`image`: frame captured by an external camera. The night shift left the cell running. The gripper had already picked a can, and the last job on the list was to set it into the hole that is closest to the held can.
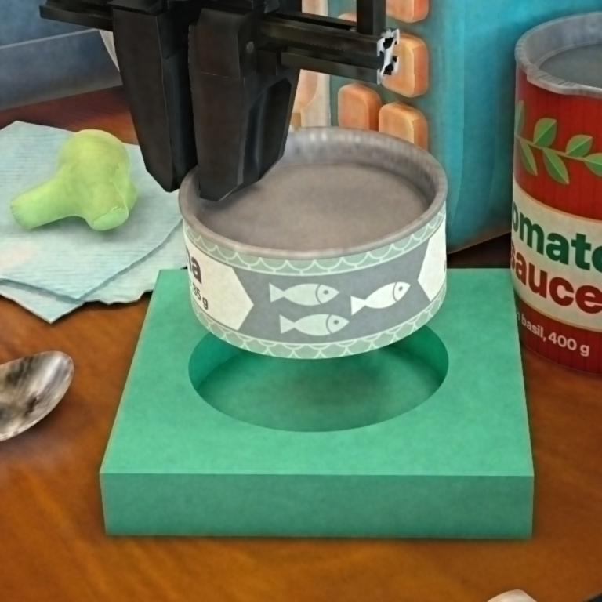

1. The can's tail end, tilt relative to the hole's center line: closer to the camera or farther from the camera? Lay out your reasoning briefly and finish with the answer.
If it were straight, the can would be seen about 62° from end-on
It's seen about 58° from end-on
Its tail end leans 62 - 58 = 4° closer to the camera, so its lower end points farther from the camera
Final answer: Closer
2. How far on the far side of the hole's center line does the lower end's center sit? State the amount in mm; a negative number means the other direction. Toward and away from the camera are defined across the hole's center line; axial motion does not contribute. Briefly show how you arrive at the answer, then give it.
Lower end at (318, 288), hole at (318, 360)
Gap along the axis ≈ 18.0 mm
Pushed straight in, it lands at (320, 348)
Its miss has a component of 12.0 px farther from the camera
Scale that way ≈ 1.94 px/mm
Offset = 12.0 / 1.94 = 6.2 mm
Final answer: 6.2
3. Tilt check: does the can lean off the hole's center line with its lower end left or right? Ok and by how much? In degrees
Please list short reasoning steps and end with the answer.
Lower end at (318, 288)
20 mm back along its center line: (314, 220)
If it were straight, that would be at (315, 217)
The difference has a component of 1.8 px left
At about 3.99 px/mm, that's 1.8 / 3.99 = 0.5 mm
Its tail end leans asin(0.5 / 20) = 1° that way, so its lower end points right
Final answer: Right, 1°
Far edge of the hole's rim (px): (316, 299)
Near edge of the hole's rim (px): (320, 432)
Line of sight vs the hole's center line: 59°
